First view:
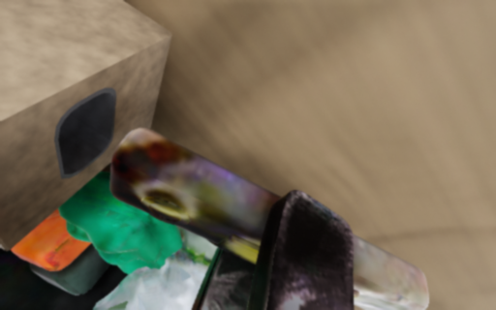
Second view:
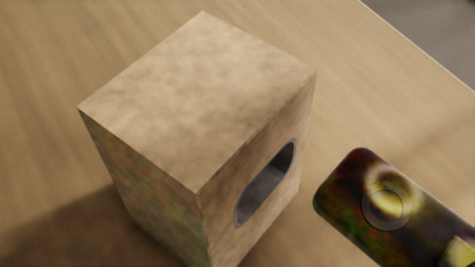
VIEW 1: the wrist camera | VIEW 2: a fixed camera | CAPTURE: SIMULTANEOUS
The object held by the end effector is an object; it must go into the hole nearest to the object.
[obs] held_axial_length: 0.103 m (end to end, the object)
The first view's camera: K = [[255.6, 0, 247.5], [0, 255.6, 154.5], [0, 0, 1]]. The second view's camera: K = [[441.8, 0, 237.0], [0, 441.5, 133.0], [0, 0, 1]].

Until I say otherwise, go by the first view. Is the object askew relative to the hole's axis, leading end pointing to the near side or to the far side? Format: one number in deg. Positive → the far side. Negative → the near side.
-7
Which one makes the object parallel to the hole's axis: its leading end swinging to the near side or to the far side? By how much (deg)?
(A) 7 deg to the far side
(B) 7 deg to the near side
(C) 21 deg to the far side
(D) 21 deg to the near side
A
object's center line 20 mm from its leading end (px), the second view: [386, 215]
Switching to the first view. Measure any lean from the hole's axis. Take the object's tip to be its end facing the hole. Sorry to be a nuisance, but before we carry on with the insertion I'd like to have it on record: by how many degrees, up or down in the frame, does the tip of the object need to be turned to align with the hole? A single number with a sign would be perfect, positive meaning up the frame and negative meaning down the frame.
+7°
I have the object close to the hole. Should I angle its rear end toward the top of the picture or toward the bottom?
Bottom
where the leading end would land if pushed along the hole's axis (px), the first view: [64, 125]
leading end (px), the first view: [118, 158]
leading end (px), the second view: [332, 172]
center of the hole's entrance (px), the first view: [89, 135]
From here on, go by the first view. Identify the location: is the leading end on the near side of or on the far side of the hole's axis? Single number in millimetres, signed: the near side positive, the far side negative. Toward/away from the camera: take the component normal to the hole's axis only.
+14
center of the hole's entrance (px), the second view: [266, 182]
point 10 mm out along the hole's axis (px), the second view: [291, 199]
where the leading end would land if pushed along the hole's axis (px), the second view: [288, 145]
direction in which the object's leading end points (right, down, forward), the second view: [-0.74, -0.61, 0.28]
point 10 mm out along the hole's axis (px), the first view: [115, 152]
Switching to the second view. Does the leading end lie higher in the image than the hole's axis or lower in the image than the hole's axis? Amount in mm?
14 mm higher
